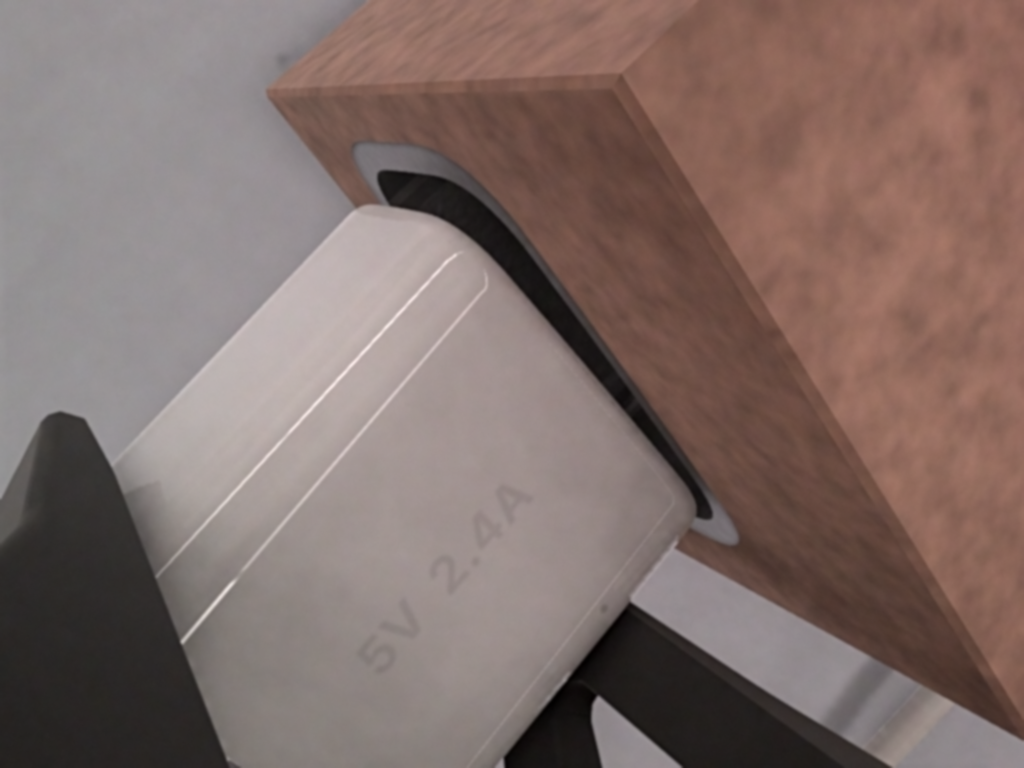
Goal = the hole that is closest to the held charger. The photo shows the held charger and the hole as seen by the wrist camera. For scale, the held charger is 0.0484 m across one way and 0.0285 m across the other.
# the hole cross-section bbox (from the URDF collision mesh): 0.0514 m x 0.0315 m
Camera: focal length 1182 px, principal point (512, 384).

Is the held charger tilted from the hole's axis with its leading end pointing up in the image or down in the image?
Up
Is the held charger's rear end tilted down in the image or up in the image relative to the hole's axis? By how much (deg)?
4 degrees down
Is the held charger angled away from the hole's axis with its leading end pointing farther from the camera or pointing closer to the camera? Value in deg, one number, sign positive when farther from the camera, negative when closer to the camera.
-1
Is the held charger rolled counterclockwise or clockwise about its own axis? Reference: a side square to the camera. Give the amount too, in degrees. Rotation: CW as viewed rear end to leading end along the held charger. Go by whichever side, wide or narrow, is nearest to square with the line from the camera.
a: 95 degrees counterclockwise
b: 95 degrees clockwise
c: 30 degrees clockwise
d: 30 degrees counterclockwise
c
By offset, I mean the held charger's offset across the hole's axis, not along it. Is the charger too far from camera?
No
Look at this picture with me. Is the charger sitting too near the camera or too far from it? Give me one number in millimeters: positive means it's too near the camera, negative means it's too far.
+2.9 mm
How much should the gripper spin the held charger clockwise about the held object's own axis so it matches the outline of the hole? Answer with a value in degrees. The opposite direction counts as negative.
-1
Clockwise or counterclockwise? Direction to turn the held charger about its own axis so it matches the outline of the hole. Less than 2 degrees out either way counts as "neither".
neither
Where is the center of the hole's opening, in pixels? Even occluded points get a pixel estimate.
(544, 350)
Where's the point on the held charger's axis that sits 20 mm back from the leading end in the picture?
(415, 496)
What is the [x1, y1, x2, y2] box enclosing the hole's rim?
[380, 170, 713, 518]
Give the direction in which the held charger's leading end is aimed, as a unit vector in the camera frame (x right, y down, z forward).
[0.65, -0.74, 0.20]
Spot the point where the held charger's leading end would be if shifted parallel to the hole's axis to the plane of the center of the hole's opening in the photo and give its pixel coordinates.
(549, 345)
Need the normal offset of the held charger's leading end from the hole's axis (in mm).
2.9
